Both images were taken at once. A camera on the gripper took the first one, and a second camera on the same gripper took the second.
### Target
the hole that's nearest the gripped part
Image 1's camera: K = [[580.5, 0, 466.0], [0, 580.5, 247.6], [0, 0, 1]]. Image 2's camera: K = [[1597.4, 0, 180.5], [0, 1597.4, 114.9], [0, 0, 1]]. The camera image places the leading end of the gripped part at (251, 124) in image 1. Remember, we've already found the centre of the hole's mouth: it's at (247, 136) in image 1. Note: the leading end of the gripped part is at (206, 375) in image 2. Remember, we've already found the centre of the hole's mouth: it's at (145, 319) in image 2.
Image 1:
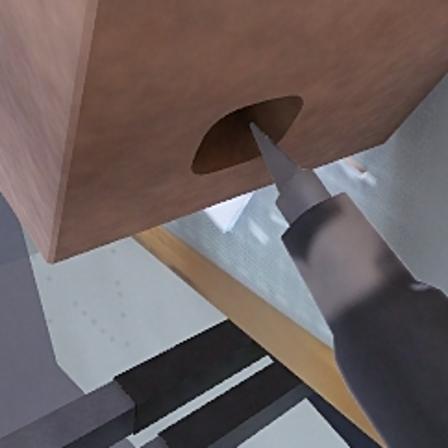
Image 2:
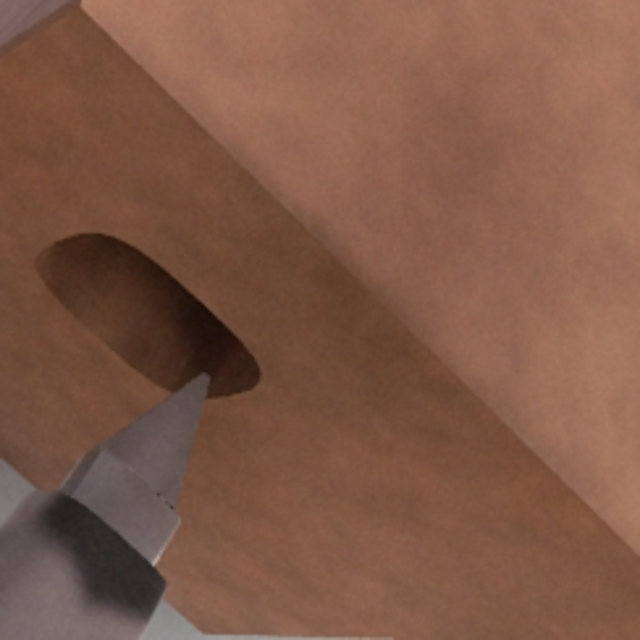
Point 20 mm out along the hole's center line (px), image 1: (318, 244)
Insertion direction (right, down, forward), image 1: [-0.55, -0.83, 0.02]
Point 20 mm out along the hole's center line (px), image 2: (7, 526)
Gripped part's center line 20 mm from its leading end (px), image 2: (66, 586)
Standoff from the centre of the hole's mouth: 1.1 mm
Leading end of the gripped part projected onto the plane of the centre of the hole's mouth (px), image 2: (212, 364)
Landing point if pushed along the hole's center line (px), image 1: (246, 117)

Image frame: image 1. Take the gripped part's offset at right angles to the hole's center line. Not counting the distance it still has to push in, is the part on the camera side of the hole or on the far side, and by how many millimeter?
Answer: On the camera side, 6.3 mm.

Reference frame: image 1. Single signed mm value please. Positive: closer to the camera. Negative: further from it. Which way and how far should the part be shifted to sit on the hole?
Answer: -6.3

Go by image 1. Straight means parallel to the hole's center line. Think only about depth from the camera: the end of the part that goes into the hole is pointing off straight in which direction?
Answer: Toward the camera
